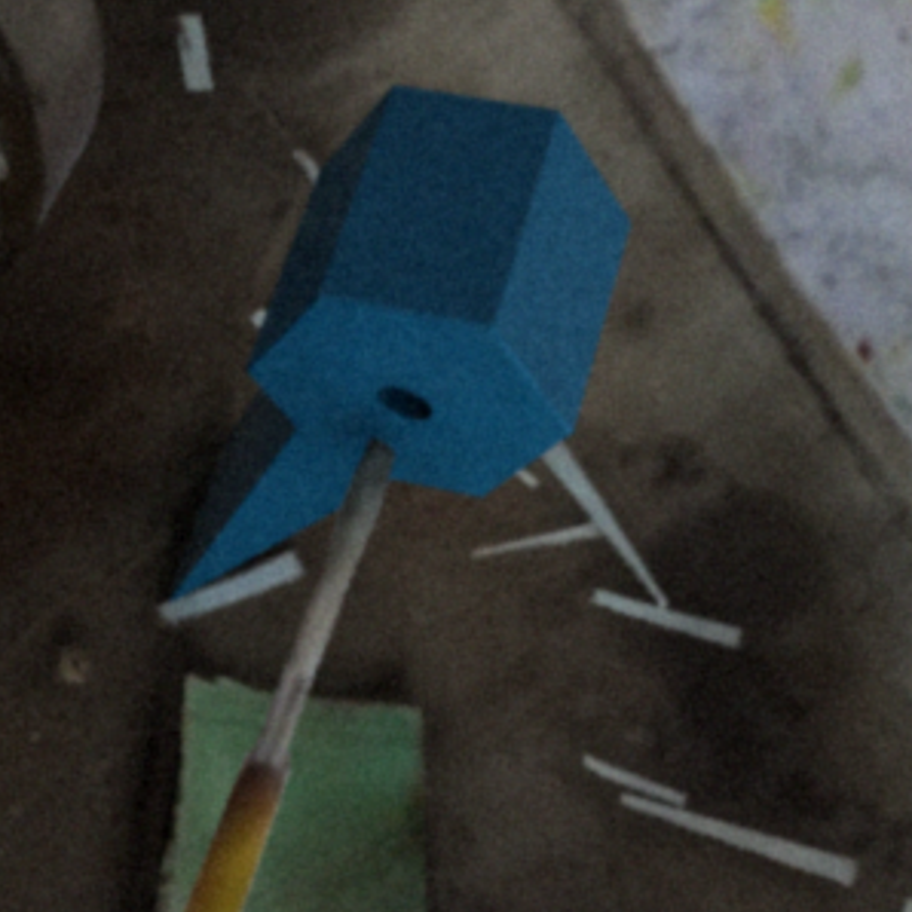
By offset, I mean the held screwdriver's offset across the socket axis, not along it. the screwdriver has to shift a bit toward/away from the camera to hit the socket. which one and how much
toward, 6 mm
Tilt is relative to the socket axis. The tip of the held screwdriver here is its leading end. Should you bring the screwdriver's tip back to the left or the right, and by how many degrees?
The left, 2°
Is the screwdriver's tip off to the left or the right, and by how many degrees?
The right, 2°
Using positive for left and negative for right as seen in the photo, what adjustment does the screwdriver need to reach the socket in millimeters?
-1 mm
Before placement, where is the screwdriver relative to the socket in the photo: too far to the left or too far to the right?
It's too far to the left.
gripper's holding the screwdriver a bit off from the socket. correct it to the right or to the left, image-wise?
to the right
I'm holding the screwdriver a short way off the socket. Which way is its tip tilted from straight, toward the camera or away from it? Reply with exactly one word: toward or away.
away
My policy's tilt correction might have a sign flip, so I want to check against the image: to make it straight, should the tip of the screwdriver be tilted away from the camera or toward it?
The tip should be tilted toward the camera.
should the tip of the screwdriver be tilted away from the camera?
no
